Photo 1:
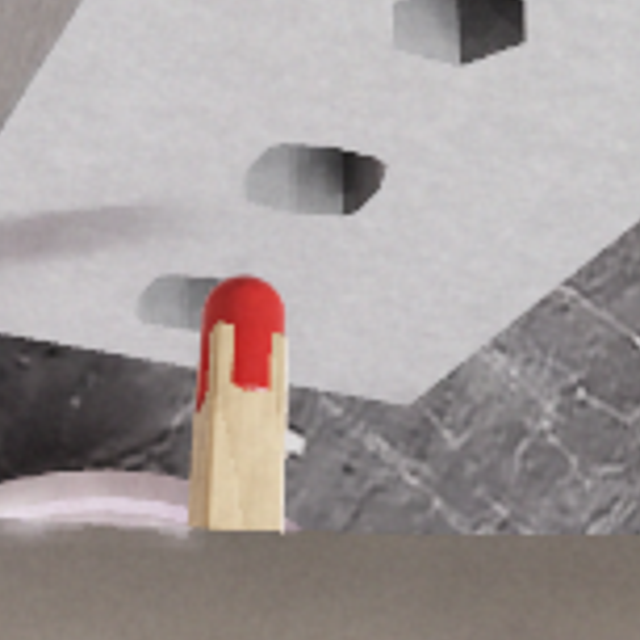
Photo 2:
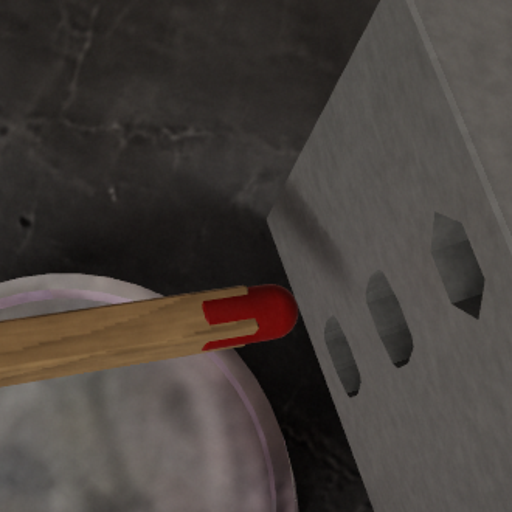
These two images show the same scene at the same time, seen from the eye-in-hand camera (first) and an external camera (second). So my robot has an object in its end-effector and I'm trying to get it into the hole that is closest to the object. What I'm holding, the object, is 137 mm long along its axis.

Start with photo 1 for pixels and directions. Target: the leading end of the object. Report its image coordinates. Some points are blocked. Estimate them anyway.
[245, 284]
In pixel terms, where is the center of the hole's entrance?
[313, 181]
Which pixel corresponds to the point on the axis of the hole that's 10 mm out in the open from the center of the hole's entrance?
[313, 280]
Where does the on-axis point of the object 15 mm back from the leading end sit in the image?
[239, 425]
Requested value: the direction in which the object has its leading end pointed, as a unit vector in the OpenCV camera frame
[-0.04, -0.71, 0.71]
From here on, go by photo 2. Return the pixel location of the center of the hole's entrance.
[388, 319]
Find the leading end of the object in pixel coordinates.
[295, 307]
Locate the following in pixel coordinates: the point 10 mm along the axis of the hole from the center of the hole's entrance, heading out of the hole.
[317, 343]
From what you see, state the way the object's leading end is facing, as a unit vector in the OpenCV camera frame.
[0.92, -0.13, 0.37]
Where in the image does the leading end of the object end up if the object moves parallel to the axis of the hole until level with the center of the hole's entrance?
[369, 283]
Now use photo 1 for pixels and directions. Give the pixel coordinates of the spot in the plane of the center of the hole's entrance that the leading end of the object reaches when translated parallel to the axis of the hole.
[247, 178]
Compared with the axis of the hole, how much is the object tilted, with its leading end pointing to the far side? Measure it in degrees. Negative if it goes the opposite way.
14
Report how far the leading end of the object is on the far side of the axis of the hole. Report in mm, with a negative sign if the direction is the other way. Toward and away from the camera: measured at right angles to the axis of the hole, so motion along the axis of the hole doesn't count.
-0.4
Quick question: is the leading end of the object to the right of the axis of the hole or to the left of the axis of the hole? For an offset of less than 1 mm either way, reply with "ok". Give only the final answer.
Left
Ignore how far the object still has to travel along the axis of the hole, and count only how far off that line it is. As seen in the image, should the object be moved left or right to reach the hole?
Right
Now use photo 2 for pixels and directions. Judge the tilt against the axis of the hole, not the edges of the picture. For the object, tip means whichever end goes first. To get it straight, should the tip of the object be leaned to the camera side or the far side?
Lean it 12° to the camera side.
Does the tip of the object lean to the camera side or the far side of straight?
It leans to the far side, by 12°.
